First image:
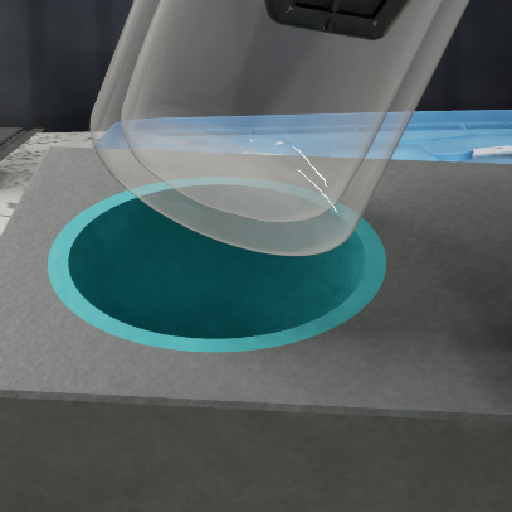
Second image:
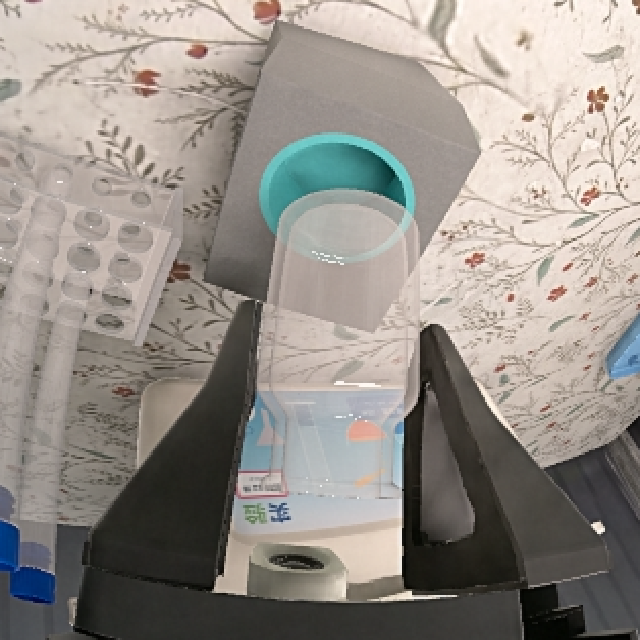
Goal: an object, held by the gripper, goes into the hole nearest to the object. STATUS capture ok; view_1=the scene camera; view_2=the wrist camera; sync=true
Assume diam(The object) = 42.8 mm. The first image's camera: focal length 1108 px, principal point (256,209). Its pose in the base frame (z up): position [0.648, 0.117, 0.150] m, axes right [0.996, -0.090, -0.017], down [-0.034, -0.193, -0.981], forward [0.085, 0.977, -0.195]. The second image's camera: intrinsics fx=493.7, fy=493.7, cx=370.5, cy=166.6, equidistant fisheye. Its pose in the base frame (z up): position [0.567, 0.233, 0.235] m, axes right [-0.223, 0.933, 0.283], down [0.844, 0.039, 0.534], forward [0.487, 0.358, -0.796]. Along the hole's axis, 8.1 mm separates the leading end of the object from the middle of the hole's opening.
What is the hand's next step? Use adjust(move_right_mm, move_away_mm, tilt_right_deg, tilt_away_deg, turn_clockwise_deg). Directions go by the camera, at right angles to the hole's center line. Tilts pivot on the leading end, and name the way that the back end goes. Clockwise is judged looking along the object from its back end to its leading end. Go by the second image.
adjust(-4.7, -0.6, -1, -23, 0)
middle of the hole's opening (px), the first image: (217,252)
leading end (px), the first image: (216,190)
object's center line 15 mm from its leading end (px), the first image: (254,102)
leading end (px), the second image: (349,221)
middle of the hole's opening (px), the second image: (336,203)
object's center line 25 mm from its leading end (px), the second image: (343,296)
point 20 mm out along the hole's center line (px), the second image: (331,242)
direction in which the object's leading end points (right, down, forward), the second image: [0.04, -0.79, 0.61]
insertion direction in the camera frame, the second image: [0.01, -0.50, 0.87]
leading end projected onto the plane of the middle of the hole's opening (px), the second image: (350,206)
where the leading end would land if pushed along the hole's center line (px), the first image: (216,237)
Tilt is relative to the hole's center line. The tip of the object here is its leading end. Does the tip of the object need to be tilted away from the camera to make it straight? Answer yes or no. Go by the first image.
yes
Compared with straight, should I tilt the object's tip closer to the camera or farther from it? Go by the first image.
Farther from the camera.
